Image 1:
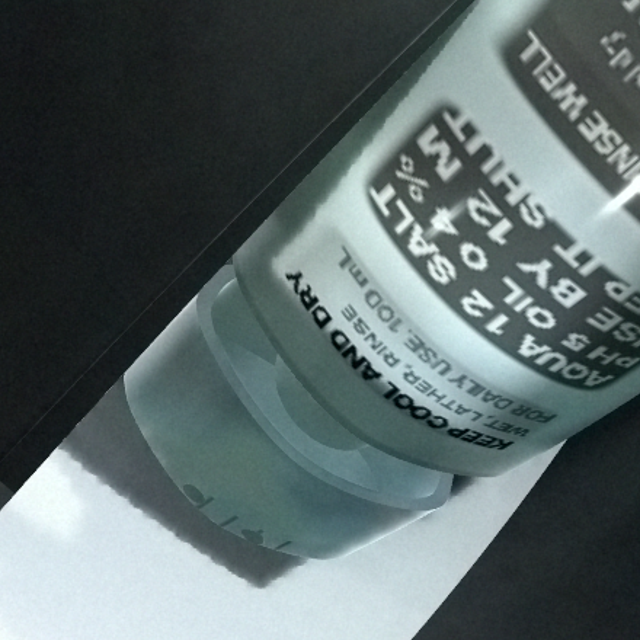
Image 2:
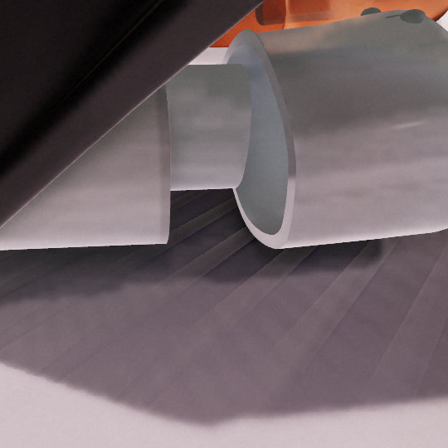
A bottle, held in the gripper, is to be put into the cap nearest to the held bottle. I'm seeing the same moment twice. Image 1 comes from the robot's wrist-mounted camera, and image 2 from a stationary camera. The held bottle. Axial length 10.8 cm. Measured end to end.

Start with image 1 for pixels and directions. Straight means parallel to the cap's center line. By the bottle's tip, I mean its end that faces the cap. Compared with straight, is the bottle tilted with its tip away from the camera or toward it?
It's tilted with its tip away from the camera.

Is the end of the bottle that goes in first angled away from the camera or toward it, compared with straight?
away

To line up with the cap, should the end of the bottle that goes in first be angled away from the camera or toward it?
toward

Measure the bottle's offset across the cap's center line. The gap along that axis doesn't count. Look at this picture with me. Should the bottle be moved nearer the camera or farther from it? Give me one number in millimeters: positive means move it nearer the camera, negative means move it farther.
-2.4 mm

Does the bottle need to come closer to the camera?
No.
